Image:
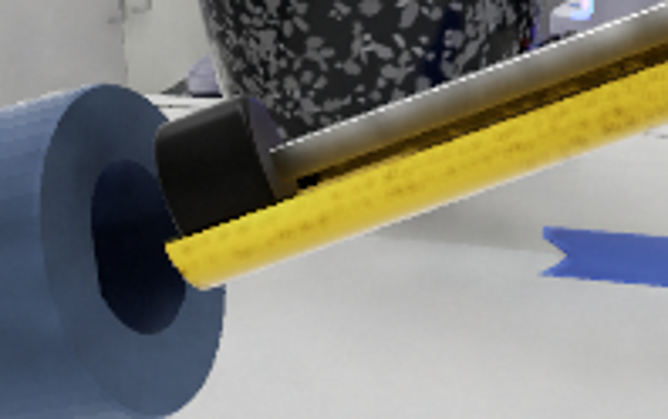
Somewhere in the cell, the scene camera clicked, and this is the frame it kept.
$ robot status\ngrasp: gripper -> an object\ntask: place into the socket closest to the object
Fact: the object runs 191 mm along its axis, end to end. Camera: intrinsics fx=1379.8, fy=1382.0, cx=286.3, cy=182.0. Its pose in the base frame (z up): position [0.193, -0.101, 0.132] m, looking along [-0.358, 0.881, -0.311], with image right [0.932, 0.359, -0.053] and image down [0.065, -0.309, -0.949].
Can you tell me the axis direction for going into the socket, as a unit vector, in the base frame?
[-0.96, 0.00, -0.26]
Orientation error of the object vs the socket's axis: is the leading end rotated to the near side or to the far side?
near side
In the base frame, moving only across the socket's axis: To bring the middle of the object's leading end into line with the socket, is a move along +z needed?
no
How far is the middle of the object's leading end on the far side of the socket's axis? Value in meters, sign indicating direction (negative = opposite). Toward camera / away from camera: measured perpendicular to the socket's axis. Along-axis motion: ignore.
-0.0018
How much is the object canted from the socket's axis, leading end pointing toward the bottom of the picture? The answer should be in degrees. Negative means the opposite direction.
8.4
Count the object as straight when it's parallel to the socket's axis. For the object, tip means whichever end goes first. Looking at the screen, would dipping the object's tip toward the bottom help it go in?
No
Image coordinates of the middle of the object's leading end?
[178, 212]
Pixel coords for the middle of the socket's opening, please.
[141, 248]
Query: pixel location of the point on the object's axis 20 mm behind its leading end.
[359, 145]
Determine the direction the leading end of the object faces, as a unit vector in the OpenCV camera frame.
[-0.92, 0.34, 0.21]
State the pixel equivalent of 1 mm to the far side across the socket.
5.0
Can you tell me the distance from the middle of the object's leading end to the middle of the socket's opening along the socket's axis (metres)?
0.0062
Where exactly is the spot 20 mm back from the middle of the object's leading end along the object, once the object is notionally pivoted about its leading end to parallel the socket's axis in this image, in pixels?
[354, 175]
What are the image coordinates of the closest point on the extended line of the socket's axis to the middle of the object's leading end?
[192, 238]
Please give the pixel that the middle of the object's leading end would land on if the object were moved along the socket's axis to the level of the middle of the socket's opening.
[127, 222]
